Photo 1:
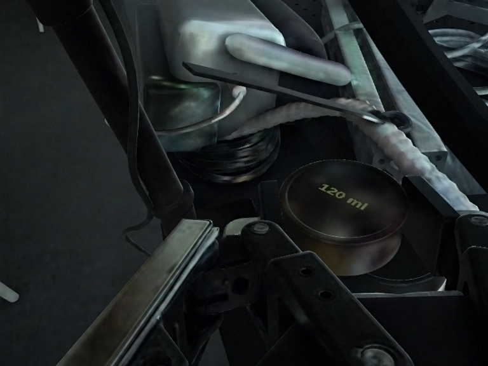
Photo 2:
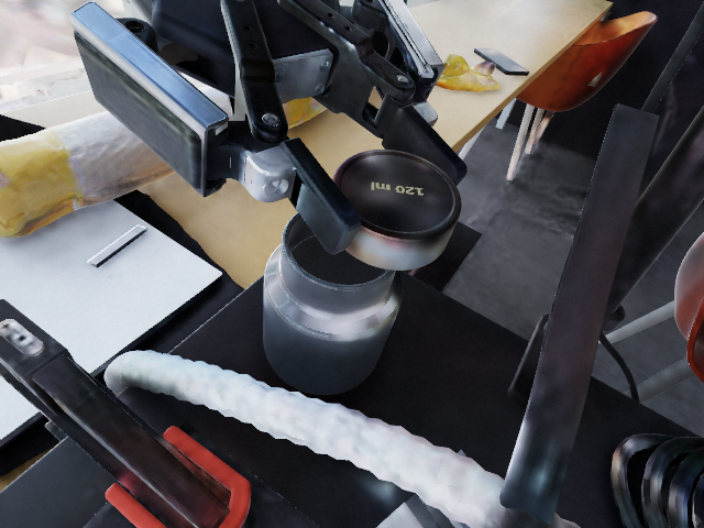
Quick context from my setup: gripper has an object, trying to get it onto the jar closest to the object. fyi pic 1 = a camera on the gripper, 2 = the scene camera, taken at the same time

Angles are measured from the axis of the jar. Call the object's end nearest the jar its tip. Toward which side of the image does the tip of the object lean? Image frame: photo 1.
Left
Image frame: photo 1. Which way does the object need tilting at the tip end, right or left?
Right
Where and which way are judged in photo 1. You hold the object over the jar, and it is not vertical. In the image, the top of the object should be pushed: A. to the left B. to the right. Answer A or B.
A
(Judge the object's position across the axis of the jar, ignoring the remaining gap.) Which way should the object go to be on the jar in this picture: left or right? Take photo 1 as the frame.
right
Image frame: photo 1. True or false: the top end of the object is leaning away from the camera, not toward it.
True
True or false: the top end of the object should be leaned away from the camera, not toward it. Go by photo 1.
False
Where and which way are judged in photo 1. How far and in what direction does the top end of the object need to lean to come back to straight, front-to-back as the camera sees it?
2.5° toward the camera
